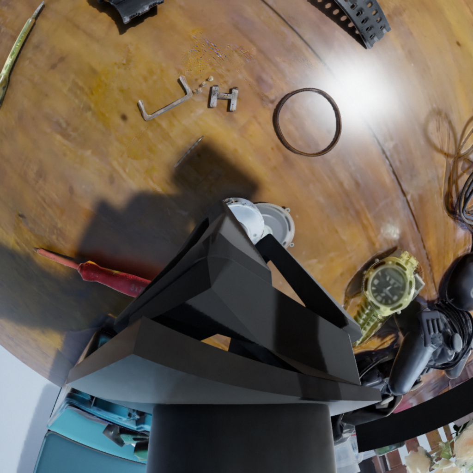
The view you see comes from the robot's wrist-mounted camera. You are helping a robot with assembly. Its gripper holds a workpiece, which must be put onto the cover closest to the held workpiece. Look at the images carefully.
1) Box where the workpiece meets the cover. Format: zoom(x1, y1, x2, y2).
zoom(100, 120, 300, 320)
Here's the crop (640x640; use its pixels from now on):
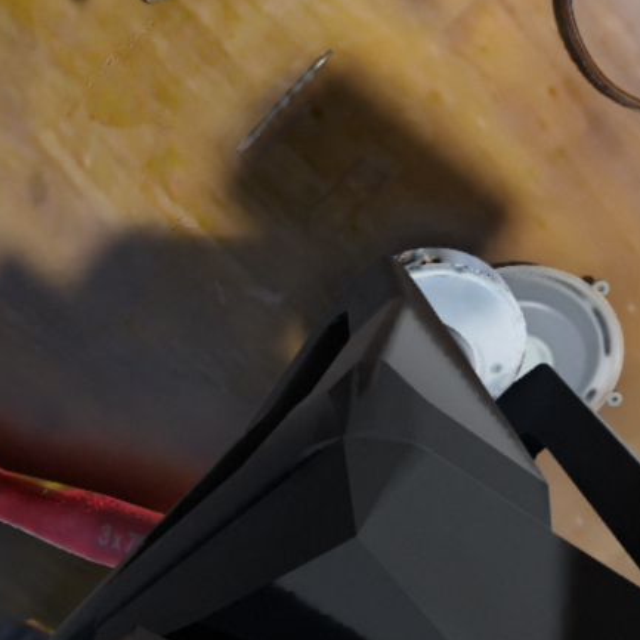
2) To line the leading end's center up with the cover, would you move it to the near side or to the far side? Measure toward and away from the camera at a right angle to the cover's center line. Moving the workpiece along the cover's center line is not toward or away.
Far side
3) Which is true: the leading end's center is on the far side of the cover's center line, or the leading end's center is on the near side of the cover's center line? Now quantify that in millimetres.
12.8 mm to the near side
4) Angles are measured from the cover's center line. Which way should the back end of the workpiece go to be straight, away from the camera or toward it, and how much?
Toward the camera, 3 degrees.
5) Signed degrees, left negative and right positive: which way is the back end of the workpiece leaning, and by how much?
+7°
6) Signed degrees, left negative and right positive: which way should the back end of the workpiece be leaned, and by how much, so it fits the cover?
-7°
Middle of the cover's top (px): (518, 368)
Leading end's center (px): (428, 333)
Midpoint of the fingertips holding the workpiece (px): (447, 334)
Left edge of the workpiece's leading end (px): (339, 352)
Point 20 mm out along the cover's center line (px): (531, 421)
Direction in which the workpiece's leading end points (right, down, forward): [-0.16, -0.51, 0.84]
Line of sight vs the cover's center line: 30 degrees
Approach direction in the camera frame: [-0.03, -0.48, 0.87]
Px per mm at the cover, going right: 4.9
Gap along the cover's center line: 3.9 mm
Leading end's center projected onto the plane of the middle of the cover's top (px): (428, 324)
